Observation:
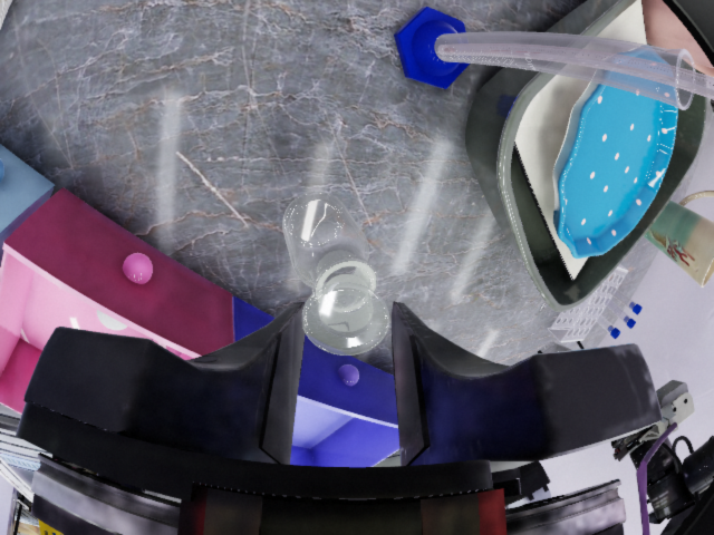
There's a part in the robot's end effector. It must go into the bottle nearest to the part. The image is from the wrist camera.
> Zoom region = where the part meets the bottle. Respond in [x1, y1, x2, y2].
[290, 240, 410, 360]
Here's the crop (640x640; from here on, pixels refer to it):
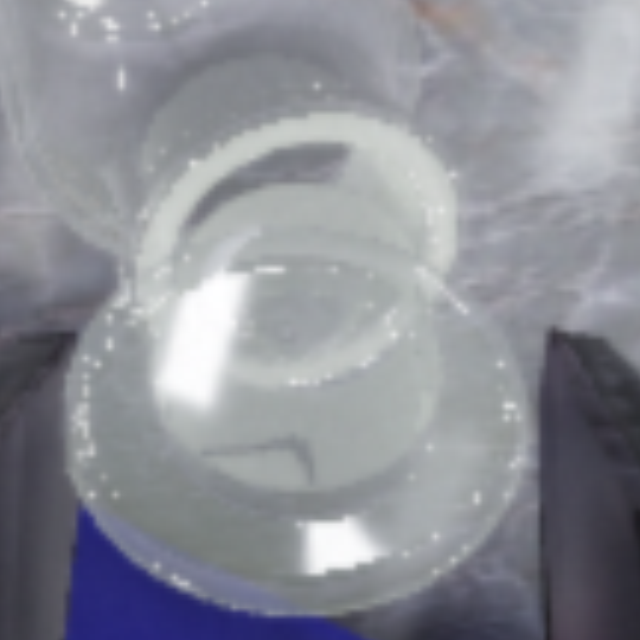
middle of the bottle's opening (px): (301, 256)
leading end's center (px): (299, 290)
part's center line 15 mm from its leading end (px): (296, 385)
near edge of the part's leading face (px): (257, 188)
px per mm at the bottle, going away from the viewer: 8.1
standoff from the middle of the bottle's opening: 5.6 mm
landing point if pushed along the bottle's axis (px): (282, 254)
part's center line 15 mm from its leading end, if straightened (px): (349, 395)

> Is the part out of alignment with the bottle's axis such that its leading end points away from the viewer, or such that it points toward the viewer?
away

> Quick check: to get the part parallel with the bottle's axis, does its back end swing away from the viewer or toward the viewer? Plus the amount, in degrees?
away, 12 deg

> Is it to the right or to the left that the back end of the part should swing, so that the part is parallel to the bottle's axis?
right

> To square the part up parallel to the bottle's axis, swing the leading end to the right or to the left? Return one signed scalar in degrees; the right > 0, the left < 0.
-14

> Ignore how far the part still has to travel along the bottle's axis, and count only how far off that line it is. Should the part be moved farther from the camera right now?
Yes
